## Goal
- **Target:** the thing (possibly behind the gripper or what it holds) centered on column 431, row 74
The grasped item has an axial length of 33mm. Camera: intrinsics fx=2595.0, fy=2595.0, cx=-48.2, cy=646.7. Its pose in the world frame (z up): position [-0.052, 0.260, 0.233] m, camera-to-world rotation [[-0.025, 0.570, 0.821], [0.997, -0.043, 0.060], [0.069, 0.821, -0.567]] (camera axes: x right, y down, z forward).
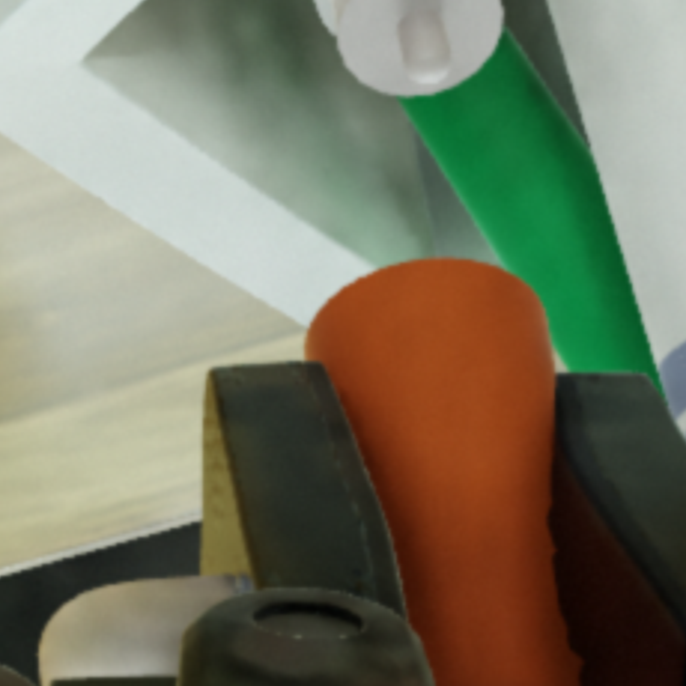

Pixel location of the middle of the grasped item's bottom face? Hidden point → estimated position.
(424, 336)

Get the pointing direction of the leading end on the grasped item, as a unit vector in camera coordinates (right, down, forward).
[0.00, -0.84, 0.55]

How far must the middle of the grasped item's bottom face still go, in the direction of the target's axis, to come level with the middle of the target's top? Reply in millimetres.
25.6 mm

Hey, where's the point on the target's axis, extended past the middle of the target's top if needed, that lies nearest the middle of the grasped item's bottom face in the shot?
(498, 342)

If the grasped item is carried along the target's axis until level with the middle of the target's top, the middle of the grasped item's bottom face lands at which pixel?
(362, 67)

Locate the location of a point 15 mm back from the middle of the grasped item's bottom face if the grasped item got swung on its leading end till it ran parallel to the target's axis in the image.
(465, 516)

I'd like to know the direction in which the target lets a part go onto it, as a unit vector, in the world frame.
[0.00, 0.00, -1.00]

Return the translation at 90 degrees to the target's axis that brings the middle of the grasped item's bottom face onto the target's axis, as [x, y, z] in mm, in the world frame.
[0.9, 5.1, 0.0]

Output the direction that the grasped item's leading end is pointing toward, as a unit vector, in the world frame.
[-0.03, 0.06, -1.00]

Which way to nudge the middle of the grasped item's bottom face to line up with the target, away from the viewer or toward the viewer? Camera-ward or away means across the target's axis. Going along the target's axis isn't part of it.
away

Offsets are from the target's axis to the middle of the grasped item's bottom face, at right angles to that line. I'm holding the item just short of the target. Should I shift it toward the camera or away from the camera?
I should shift it away from the camera.

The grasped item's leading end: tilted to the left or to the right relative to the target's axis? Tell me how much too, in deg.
4.0° right

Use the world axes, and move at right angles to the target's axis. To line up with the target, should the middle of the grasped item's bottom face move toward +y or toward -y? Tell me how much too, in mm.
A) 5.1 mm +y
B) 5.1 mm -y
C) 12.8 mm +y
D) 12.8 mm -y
A
